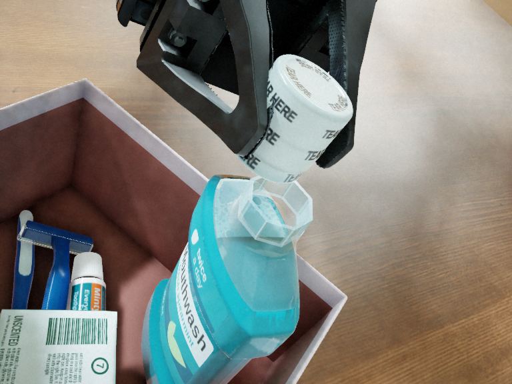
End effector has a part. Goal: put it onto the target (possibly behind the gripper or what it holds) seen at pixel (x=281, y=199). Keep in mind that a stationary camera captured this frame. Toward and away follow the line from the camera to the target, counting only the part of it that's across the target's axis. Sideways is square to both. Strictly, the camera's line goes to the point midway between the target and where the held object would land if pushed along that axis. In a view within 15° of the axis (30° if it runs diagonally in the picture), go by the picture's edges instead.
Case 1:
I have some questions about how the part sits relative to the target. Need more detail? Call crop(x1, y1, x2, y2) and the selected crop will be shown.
crop(110, 50, 350, 290)
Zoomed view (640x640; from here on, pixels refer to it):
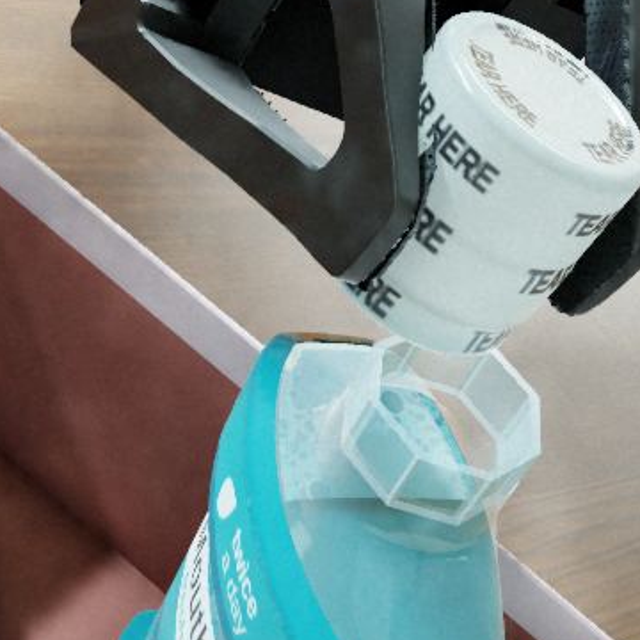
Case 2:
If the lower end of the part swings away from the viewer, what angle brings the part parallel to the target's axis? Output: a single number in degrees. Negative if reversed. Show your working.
Lower end at (410, 271)
30 mm back along its center line: (540, 107)
If it were straight, that would be at (506, 102)
The difference has a component of 17.5 px away from the viewer
At about 4.32 px/mm, that's 17.5 / 4.32 = 4.1 mm
Its upper end leans asin(4.1 / 30) = 8° that way, so its lower end points toward the viewer
Answer: 8
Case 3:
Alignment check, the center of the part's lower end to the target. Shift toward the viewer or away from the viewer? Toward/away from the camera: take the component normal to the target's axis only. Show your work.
Lower end at (410, 271), target at (457, 397)
Gap along the axis ≈ 6.3 mm
Pushed straight on, it lands at (393, 301)
Its miss has a component of 48.1 px away from the viewer
Scale that way ≈ 4.89 px/mm
Offset = 48.1 / 4.89 = 9.8 mm
Answer: toward
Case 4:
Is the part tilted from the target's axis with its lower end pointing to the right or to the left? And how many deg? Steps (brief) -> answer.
Lower end at (410, 271)
30 mm back along its center line: (540, 107)
If it were straight, that would be at (506, 102)
The difference has a component of 31.3 px to the right
At about 8.25 px/mm, that's 31.3 / 8.25 = 3.8 mm
Its upper end leans asin(3.8 / 30) = 7° that way, so its lower end points to the left
Answer: left, 7 deg
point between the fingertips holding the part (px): (498, 285)
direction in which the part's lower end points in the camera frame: [-0.52, 0.62, 0.59]
